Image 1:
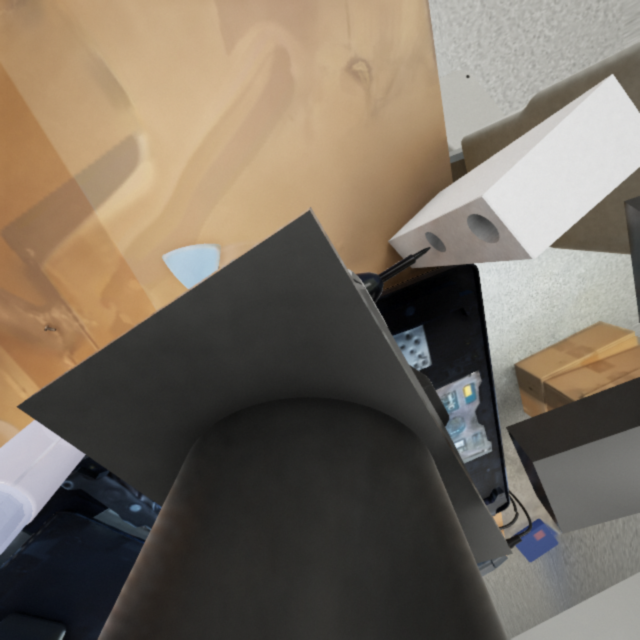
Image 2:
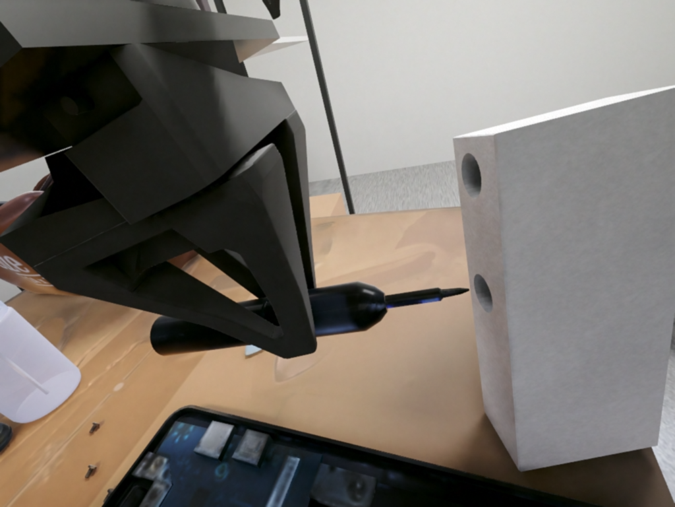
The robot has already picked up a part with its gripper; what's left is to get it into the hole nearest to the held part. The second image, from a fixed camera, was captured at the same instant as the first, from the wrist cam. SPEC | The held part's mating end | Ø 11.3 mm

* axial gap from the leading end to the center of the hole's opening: 4.4 mm
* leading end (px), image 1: [430, 247]
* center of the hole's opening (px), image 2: [482, 293]
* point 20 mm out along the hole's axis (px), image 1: [405, 270]
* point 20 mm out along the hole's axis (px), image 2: [426, 306]
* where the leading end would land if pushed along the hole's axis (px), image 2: [481, 286]
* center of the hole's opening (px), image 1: [435, 242]

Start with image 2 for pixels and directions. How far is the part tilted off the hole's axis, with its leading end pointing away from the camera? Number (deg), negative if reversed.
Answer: -10

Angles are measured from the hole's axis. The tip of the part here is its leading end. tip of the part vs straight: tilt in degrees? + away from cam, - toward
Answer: -10°
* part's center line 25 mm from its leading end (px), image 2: [397, 300]
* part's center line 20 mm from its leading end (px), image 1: [395, 269]
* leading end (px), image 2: [469, 289]
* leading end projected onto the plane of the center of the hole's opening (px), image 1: [436, 241]

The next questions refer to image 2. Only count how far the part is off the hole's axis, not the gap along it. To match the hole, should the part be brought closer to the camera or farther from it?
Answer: Farther

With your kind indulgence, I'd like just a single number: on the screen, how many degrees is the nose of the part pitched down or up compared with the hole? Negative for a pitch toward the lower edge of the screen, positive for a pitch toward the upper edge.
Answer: -5°

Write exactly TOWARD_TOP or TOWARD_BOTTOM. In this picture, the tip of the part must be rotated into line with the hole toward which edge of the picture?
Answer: TOWARD_TOP
